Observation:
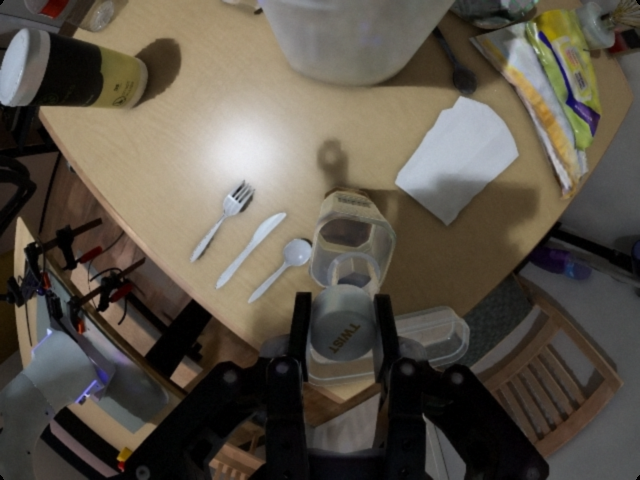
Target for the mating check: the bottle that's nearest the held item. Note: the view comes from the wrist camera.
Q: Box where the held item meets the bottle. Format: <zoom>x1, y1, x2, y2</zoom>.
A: <zoom>270, 230, 410, 370</zoom>
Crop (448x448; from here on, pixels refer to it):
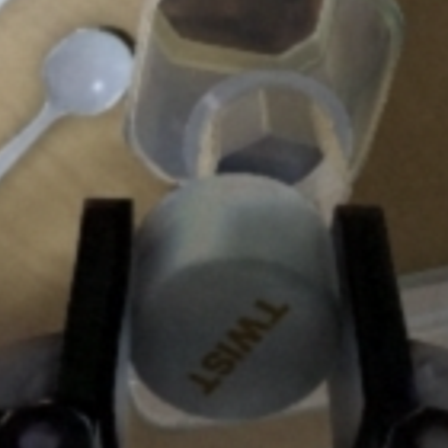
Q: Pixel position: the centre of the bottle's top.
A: [274, 198]
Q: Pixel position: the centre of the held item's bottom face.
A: [231, 262]
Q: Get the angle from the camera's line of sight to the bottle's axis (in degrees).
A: 29.2°
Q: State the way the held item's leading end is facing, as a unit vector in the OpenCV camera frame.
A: [0.06, -0.30, 0.95]
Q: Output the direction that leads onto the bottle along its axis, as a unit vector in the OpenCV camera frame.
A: [0.06, -0.31, 0.95]
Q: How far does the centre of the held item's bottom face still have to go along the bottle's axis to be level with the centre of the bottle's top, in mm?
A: 15.0 mm
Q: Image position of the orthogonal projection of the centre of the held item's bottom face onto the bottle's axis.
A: [279, 245]
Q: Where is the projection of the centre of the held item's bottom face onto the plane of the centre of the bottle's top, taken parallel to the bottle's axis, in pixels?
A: [230, 214]
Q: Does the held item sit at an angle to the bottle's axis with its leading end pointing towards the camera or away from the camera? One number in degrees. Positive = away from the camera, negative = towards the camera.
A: 0.5
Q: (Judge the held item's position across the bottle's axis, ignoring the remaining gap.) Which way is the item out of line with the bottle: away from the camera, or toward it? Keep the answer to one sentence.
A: It is out of line away from the camera.
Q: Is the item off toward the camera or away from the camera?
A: away from the camera
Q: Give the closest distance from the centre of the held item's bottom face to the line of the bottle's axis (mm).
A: 8.0 mm
